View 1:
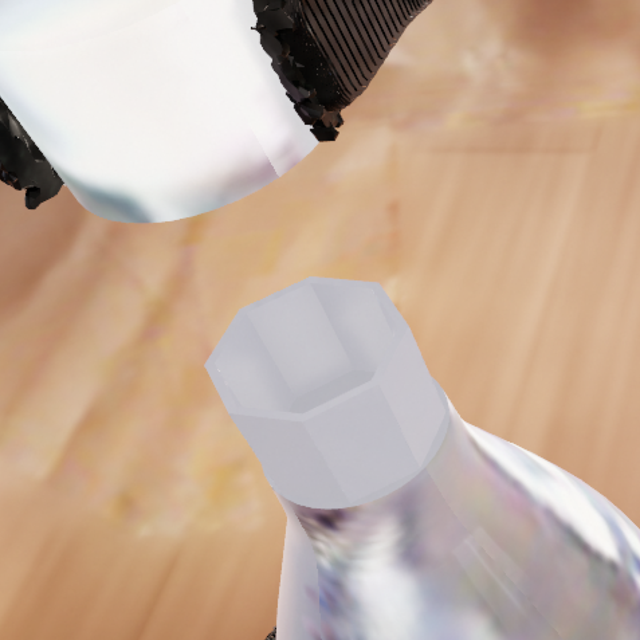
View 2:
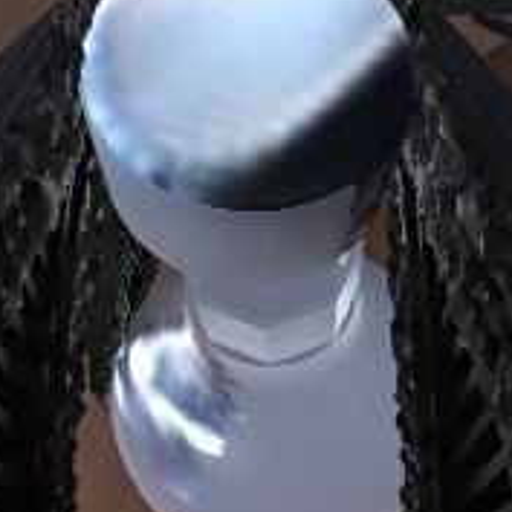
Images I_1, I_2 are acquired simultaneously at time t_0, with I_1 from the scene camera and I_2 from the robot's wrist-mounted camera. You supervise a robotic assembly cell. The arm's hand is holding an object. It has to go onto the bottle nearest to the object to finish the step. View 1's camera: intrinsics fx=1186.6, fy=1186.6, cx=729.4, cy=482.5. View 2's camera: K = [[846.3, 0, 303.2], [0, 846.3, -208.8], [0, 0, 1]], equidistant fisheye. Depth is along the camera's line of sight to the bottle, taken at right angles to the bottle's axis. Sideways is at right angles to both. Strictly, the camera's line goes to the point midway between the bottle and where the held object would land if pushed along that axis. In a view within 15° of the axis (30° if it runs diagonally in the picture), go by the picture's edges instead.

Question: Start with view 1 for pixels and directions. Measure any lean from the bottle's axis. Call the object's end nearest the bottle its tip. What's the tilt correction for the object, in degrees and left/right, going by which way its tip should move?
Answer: 3° left
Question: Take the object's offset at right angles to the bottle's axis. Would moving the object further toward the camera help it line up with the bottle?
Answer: Yes
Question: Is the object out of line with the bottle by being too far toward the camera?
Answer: No
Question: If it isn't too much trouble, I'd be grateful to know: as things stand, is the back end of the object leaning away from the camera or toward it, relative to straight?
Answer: Away
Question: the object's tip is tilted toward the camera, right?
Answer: yes
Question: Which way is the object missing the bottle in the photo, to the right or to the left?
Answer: It's missing it to the right.
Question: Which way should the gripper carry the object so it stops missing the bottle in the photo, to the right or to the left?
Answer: It should carry it to the left.
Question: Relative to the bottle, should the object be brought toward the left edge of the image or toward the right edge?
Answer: It should be brought toward the left edge.
